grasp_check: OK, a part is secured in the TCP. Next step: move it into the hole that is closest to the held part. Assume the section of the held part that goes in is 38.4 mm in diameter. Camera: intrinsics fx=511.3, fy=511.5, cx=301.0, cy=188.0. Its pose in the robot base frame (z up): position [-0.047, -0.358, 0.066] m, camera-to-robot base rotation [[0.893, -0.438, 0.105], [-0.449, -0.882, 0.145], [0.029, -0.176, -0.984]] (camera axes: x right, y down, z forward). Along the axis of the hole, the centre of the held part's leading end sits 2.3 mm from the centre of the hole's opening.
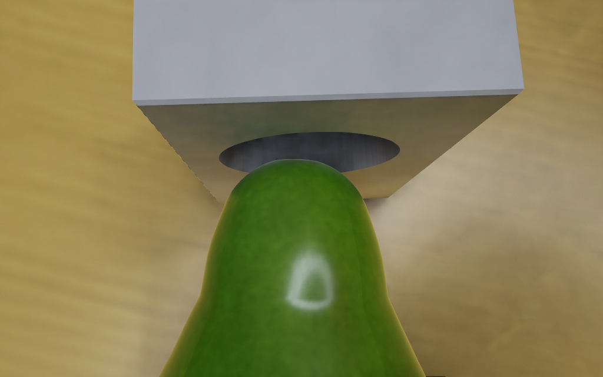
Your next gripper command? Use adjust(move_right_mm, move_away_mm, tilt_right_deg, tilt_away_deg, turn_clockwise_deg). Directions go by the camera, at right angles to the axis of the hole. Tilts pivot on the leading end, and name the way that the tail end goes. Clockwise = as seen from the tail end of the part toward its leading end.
adjust(2.9, 7.1, 3, -6, 0)

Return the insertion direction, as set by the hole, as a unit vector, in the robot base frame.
[0.41, 0.91, 0.00]

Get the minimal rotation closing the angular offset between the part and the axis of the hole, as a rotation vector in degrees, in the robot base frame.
[-6, 3, 3]

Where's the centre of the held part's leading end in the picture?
(295,161)

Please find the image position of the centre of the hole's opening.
(309,157)

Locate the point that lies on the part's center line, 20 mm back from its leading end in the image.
(294,258)

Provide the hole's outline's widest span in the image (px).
181 px

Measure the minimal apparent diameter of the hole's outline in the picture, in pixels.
43 px

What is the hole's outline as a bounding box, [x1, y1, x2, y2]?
[219, 131, 400, 175]

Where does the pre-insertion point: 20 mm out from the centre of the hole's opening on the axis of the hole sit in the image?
(313,248)

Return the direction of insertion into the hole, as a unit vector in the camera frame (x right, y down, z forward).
[-0.04, -0.98, 0.17]

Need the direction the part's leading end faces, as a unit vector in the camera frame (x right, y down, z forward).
[0.01, -1.00, 0.06]

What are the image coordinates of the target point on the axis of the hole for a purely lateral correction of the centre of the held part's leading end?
(309,167)

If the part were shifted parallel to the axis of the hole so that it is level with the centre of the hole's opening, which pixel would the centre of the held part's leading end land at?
(295,150)
